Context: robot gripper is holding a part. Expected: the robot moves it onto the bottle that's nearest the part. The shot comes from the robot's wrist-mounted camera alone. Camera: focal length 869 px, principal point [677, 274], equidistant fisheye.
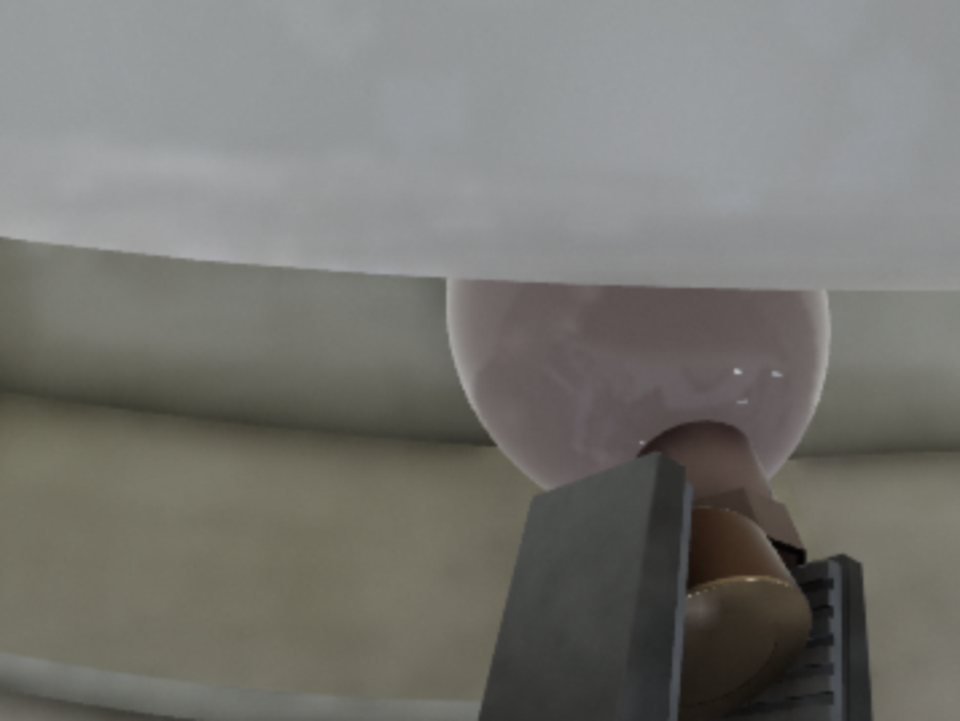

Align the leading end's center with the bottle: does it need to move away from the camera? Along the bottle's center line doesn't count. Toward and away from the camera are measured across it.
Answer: Yes
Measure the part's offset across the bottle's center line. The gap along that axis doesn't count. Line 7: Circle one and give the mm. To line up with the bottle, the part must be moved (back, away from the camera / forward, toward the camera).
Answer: Back, away from the camera, 11.4 mm
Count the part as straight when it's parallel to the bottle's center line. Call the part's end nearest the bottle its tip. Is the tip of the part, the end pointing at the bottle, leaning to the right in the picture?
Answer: No
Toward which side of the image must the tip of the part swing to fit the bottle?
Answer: Right
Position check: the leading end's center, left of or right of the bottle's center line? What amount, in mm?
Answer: Left, 8.6 mm
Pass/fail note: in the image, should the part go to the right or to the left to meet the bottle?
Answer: To the right
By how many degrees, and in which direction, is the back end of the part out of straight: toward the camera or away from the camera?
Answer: 3.1°, toward the camera
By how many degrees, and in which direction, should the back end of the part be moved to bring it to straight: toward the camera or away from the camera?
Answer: 3.1°, away from the camera
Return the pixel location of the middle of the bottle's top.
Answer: [735, 588]
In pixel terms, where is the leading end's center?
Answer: [671, 584]
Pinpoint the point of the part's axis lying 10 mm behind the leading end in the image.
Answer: [697, 636]
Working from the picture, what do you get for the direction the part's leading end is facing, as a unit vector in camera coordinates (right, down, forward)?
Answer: [-0.34, -0.43, 0.84]
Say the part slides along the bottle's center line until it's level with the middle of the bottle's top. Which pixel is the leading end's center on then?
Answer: [664, 562]
